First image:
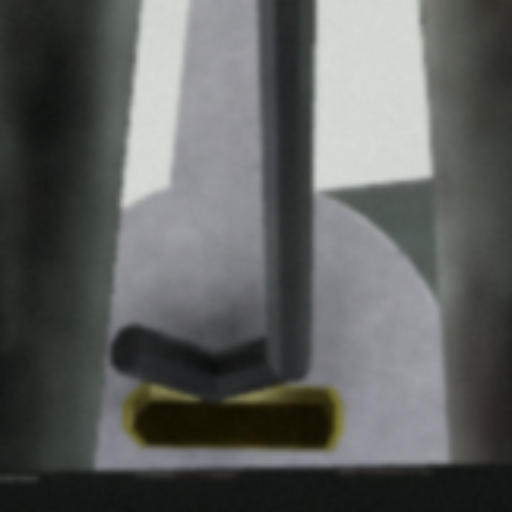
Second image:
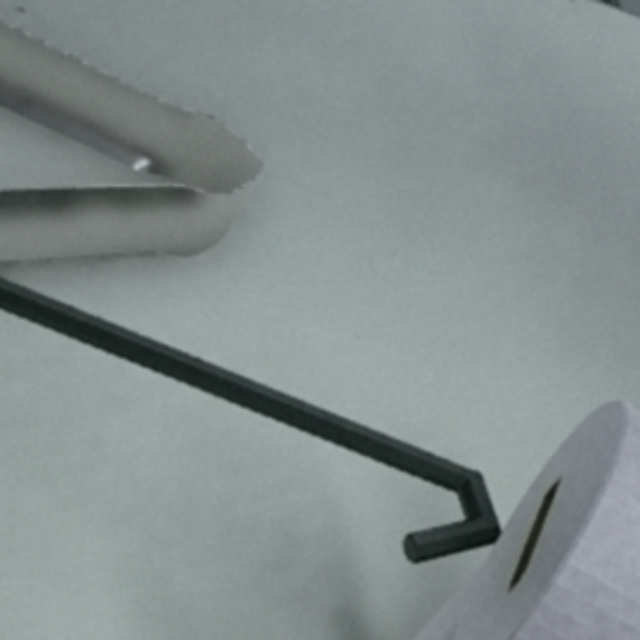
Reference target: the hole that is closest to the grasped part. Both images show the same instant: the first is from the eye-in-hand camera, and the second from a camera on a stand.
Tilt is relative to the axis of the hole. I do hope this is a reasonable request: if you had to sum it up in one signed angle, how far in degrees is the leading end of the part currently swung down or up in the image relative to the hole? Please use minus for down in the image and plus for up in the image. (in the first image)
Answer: -10°
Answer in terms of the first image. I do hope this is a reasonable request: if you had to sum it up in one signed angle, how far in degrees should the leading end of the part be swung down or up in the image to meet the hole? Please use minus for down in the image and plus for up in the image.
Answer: +10°
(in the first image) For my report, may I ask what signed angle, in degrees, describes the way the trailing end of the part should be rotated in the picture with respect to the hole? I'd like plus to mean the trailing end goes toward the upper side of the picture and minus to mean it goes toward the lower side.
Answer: -10°
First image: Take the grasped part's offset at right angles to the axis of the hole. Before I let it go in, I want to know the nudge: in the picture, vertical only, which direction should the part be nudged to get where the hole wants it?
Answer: Down
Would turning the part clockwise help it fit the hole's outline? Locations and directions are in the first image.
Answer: Yes.
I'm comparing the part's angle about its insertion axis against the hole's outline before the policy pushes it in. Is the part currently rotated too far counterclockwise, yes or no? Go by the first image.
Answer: Yes.
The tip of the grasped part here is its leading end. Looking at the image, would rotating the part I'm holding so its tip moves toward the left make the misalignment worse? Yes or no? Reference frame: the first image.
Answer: No
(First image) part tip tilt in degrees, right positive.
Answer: 3
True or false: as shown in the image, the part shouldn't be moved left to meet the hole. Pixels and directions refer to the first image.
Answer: True
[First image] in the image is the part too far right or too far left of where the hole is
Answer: too far left
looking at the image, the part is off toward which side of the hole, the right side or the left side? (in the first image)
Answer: the left side
